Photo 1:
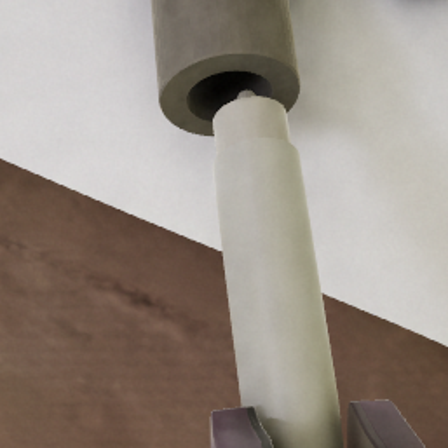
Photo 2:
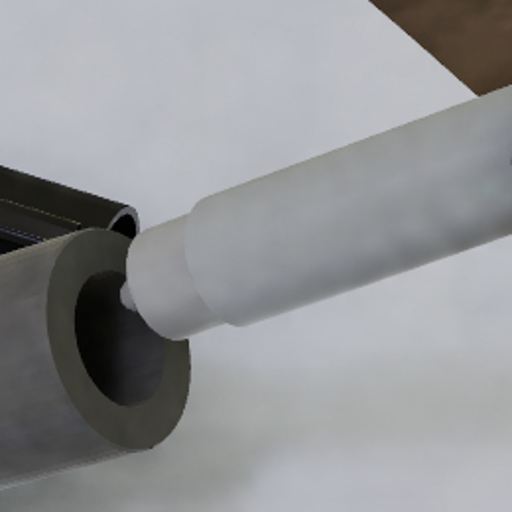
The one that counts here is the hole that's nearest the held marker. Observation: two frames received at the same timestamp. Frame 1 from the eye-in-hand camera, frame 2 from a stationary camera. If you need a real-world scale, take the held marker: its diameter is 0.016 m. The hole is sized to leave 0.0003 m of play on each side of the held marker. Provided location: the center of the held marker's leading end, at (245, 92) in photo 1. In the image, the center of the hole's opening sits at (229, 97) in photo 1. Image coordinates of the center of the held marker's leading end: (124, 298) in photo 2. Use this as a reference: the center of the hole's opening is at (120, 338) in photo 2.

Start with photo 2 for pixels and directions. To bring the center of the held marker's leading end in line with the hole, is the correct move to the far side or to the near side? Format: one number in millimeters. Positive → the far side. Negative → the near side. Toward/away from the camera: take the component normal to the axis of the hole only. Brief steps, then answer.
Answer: Photo 2: leading end at (124, 298), hole at (120, 338)
Photo 1: leading end at (245, 92), hole at (229, 97)
Let g be the gap along the axis, d the offset away from photo 2's camera, and s the offset downward in photo 2
s ≈ -4.4 mm
In photo 2 it looks 1.8 mm out along the axis: 0.8 g + 0.6 d = 1.8
In photo 1 it looks 3.1 mm across the axis (right is positive): 0.85 d - 0.53 s = 3.1
Solving: g = 1.6 mm, d = 0.9 mm
Answer: -0.9
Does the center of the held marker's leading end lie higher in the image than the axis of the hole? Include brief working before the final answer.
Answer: Leading end at (124, 298), hole at (120, 338)
Gap along the axis ≈ 1.5 mm
Pushed straight in, it lands at (114, 301)
Its miss has a component of 36.8 px toward the top of the picture
Scale that way ≈ 8.42 px/mm
Offset = 36.8 / 8.42 = 4.4 mm
Answer: Yes
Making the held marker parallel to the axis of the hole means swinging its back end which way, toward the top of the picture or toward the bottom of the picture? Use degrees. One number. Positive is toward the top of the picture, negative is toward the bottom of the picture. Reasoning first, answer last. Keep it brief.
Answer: Leading end at (124, 298)
50 mm back along its center line: (459, 180)
If it were straight, that would be at (467, 196)
The difference has a component of 18.1 px toward the top of the picture
At about 8.96 px/mm, that's 18.1 / 8.96 = 2.0 mm
Its back end leans asin(2.0 / 50) = 2° that way, so its leading end points toward the bottom of the picture
Answer: -2
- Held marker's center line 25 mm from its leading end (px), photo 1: (261, 204)
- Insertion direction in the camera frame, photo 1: [-0.06, -0.92, 0.40]
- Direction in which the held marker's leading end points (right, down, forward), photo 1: [-0.06, -0.90, 0.43]
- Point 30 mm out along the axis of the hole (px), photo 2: (321, 280)
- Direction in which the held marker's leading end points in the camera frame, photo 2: [-0.78, 0.32, 0.53]
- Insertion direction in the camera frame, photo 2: [-0.80, 0.28, 0.53]
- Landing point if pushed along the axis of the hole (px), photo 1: (245, 85)
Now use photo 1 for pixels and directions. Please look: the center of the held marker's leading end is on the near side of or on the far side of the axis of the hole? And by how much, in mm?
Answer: Near side, 3.2 mm
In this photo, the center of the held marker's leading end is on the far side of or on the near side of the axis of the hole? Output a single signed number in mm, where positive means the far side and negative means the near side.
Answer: -3.2
